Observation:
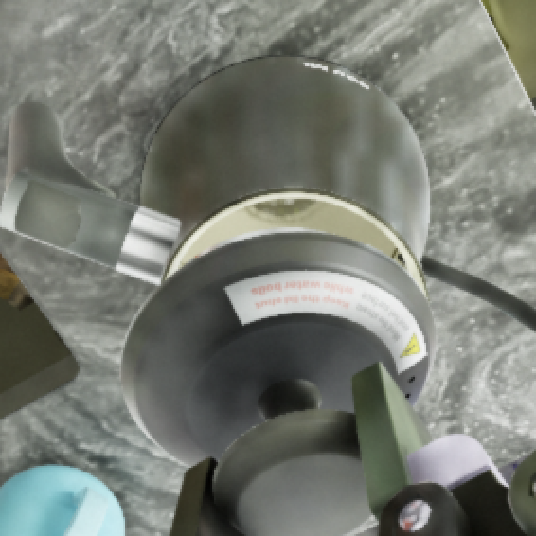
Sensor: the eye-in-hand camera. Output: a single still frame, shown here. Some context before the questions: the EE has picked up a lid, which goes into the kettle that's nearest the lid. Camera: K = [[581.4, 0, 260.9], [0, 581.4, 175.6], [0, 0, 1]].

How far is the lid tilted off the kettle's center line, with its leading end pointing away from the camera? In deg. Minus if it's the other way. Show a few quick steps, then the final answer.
Leading end at (275, 334)
30 mm back along its center line: (295, 428)
If it were straight, that would be at (275, 399)
The difference has a component of 32.9 px away from the camera
At about 4.01 px/mm, that's 32.9 / 4.01 = 8.2 mm
Its rear end leans asin(8.2 / 30) = 16° that way, so its leading end points toward the camera
So: -16

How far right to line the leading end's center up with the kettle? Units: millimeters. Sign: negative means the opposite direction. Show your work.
Leading end at (275, 334), kettle at (293, 322)
Gap along the axis ≈ 14.1 mm
Pushed straight in, it lands at (275, 311)
Its miss has a component of 17.4 px left
Scale that way ≈ 3.4 px/mm
Offset = 17.4 / 3.4 = 5.1 mm
So: +5.1

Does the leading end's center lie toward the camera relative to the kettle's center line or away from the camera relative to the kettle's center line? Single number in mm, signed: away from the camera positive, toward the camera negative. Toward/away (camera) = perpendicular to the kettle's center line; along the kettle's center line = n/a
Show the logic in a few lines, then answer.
Leading end at (275, 334), kettle at (293, 322)
Gap along the axis ≈ 14.1 mm
Pushed straight in, it lands at (275, 311)
Its miss has a component of 11.7 px toward the camera
Scale that way ≈ 3.15 px/mm
Offset = 11.7 / 3.15 = 3.7 mm
So: -3.7

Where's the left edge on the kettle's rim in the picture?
(164, 326)

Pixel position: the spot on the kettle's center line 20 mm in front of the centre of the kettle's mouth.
(295, 357)

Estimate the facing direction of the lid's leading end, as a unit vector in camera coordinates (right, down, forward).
[-0.13, -0.46, 0.88]
